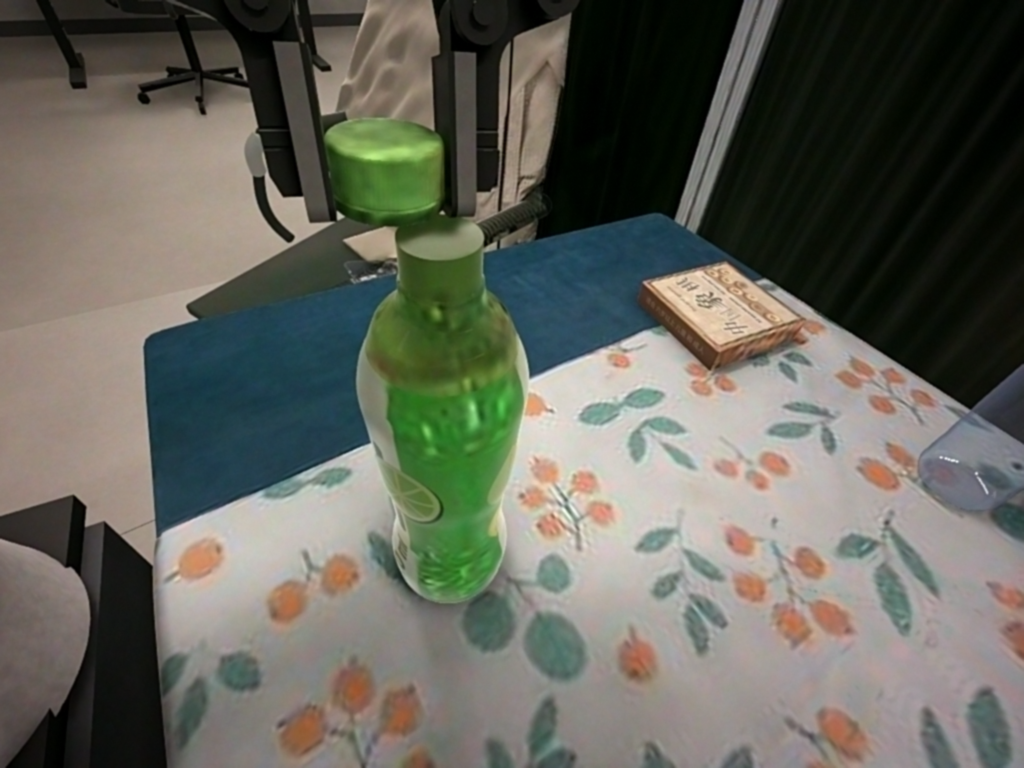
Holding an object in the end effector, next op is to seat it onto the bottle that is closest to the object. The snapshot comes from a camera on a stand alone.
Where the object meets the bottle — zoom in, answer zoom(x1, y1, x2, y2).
zoom(280, 110, 580, 410)
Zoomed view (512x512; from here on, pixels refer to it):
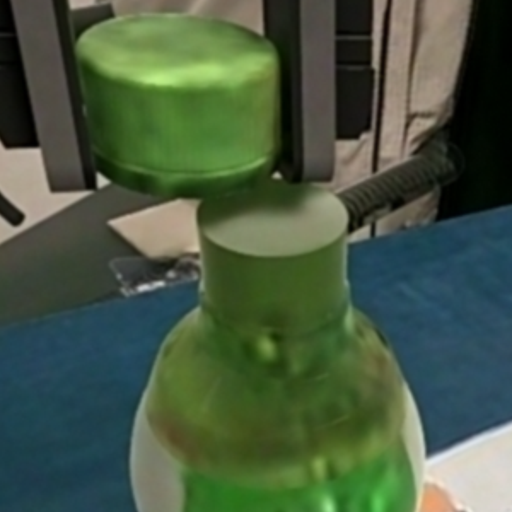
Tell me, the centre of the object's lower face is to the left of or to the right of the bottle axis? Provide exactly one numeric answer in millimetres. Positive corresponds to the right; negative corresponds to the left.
-13
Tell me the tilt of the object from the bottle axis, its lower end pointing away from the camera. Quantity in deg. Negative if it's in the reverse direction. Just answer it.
0
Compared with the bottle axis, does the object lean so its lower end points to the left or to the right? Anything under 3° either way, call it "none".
none
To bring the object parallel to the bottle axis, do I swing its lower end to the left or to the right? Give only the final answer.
right
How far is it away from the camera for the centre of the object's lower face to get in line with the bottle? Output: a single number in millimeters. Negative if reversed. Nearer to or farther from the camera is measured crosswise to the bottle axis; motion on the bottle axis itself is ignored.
-6
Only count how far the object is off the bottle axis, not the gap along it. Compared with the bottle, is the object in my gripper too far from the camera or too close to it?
It's too far from the camera.
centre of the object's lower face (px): (187, 154)
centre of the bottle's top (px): (272, 213)
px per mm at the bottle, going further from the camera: 3.1
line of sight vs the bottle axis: 61°
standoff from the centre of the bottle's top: 8 mm
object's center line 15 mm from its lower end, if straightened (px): (176, 58)
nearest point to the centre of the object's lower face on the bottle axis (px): (271, 171)
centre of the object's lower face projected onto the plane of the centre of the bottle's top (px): (191, 197)
